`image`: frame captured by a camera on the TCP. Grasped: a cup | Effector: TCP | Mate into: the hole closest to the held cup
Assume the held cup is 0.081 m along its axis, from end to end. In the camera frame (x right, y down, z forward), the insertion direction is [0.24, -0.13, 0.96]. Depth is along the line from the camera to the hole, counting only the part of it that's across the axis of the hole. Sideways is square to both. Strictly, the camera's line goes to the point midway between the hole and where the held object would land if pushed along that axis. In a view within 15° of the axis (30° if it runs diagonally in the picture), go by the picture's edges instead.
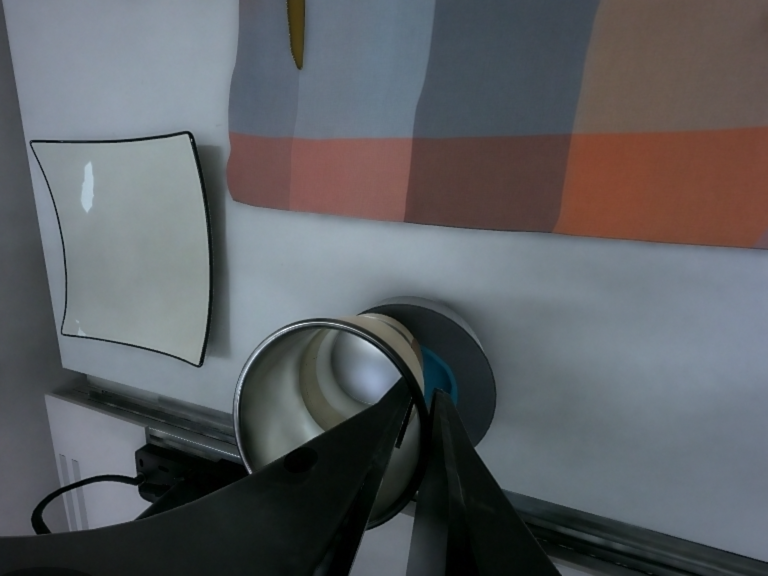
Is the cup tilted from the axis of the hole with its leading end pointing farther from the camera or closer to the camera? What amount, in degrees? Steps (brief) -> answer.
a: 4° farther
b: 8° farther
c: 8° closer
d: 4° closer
If it were straight, the cup would be seen about 30° from end-on
It's seen about 22° from end-on
Its tail end leans 30 - 22 = 8° closer to the camera, so its leading end points farther from the camera
Answer: b
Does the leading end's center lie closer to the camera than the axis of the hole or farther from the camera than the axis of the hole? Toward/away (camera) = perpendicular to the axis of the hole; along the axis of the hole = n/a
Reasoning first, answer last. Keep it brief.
Leading end at (374, 359), hole at (401, 389)
Gap along the axis ≈ 5.3 mm
Pushed straight in, it lands at (376, 356)
Its miss has a component of 17.5 px closer to the camera
Scale that way ≈ 1.23 px/mm
Offset = 17.5 / 1.23 = 14.2 mm
Answer: closer
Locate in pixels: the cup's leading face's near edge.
(391, 318)
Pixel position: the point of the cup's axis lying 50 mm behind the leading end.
(350, 389)
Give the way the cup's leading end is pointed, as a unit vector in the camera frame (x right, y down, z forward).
[0.20, 0.01, 0.98]
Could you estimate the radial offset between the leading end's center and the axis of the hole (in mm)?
30.3 mm
